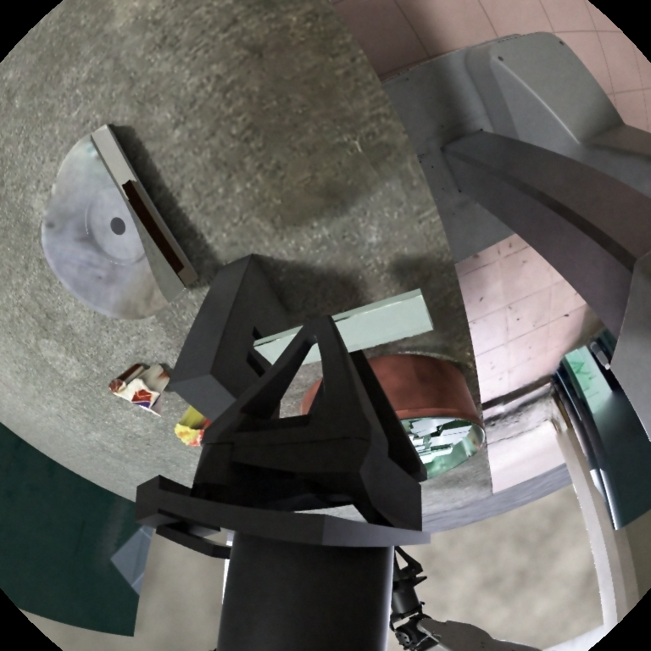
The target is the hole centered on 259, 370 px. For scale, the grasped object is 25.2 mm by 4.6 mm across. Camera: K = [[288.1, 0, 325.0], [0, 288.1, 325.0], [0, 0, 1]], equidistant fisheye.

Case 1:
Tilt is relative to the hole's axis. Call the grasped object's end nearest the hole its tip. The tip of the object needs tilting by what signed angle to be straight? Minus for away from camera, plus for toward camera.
+11.9°

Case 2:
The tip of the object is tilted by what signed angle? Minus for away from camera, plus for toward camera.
-11.9°

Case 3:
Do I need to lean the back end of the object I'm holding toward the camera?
No.

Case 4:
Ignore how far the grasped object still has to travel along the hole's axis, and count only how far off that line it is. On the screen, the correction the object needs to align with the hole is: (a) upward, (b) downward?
(b) downward

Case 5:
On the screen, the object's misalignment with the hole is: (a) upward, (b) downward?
(a) upward

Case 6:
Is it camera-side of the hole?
No.

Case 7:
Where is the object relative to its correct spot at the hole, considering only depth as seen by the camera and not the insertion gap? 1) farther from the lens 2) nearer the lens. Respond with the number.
1

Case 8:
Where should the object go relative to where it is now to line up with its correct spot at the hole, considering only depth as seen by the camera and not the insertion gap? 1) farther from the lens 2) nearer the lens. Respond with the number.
2
